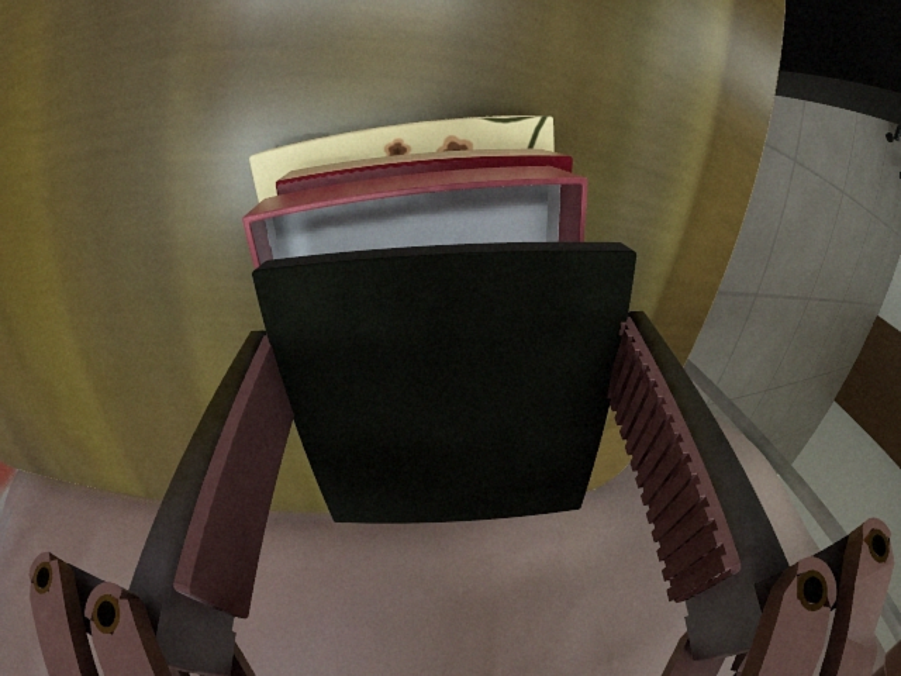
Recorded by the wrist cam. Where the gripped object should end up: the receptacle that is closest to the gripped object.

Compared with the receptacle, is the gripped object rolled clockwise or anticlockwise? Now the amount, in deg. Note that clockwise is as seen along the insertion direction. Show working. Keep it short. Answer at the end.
Across its leading end, its midline runs from x=303, y=408 to x=598, y=393
Matched to the receptacle, that would run from x=304, y=411 to x=599, y=390
So it's rolled about 1° clockwise
So: 1° clockwise
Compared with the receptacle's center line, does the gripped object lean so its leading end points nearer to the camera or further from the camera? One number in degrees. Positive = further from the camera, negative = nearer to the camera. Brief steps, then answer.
If it were straight, the gripped object would be seen about 43° from end-on
It's seen about 38° from end-on
Its back end leans 43 - 38 = 5° nearer to the camera, so its leading end points further from the camera
So: 5
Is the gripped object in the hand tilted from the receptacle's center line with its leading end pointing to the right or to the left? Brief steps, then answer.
Leading end at x=451, y=404
10 mm back along its center line: x=452, y=431
If it were straight, that would be at x=460, y=432
The difference has a component of 6.8 px to the left
At about 4.38 px/mm, that's 6.8 / 4.38 = 1.6 mm
Its back end leans asin(1.6 / 10) = 9° that way, so its leading end points to the right
So: right
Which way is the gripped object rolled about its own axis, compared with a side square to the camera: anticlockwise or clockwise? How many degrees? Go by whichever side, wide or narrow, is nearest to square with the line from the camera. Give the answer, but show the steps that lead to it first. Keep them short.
Across its leading end, its midline runs from x=303, y=408 to x=598, y=393
Square to the camera, that would run from x=303, y=408 to x=598, y=392
So it's rolled about 0°
So: 0°
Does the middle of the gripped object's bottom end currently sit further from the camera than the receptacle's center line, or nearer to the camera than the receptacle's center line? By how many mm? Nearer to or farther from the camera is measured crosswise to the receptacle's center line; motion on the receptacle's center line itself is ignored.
7.8 mm further
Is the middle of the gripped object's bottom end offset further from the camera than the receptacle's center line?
yes
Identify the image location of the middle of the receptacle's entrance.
x=436, y=348
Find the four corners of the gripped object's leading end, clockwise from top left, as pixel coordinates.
x=264, y=259, x=622, y=241, x=575, y=491, x=337, y=503
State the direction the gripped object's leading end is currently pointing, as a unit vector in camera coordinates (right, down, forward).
[-0.03, -0.48, 0.88]
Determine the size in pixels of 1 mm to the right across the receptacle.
3.8
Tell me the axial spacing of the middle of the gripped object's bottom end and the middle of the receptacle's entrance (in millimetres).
13.9
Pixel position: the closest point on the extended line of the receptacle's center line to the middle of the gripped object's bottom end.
x=446, y=380
